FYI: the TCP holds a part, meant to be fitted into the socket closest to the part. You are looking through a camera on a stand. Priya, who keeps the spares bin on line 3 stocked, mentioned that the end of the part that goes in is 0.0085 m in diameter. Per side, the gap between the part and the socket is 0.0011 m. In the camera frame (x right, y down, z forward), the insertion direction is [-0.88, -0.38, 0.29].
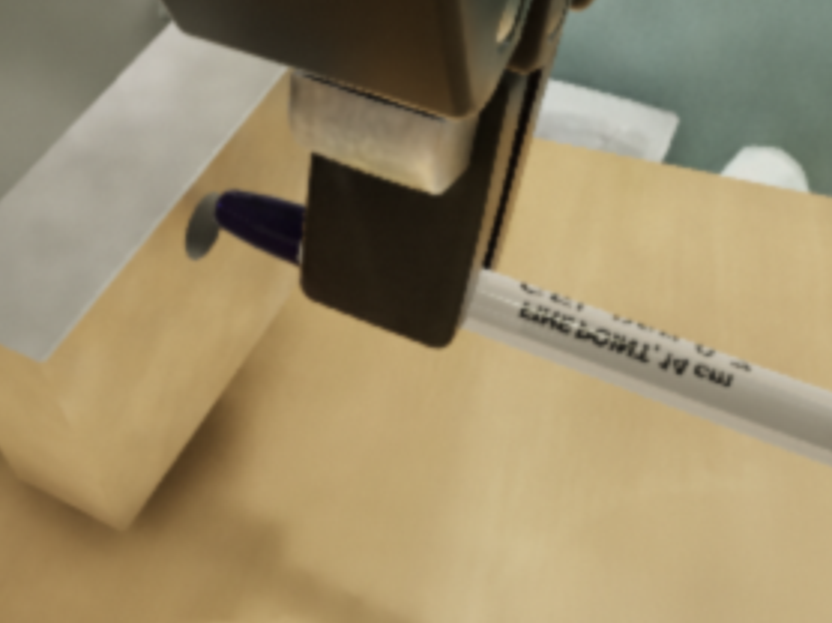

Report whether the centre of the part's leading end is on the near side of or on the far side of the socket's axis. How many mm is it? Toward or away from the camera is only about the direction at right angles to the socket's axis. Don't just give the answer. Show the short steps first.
Leading end at (219, 205), socket at (205, 226)
Gap along the axis ≈ 3.6 mm
Pushed straight in, it lands at (198, 197)
Its miss has a component of 16.4 px to the near side
Scale that way ≈ 3.15 px/mm
Offset = 16.4 / 3.15 = 5.2 mm
So: 5.2 mm to the near side
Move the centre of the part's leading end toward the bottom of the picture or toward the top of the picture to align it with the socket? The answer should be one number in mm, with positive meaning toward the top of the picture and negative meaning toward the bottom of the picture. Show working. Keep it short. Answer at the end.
Leading end at (219, 205), socket at (205, 226)
Gap along the axis ≈ 3.6 mm
Pushed straight in, it lands at (198, 197)
Its miss has a component of 24.4 px toward the top of the picture
Scale that way ≈ 6.9 px/mm
Offset = 24.4 / 6.9 = 3.5 mm
So: -3.5
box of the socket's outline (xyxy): [185, 192, 224, 260]
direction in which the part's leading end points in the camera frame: [-0.88, -0.37, 0.28]
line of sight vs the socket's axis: 63°
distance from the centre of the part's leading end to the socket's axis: 6.3 mm
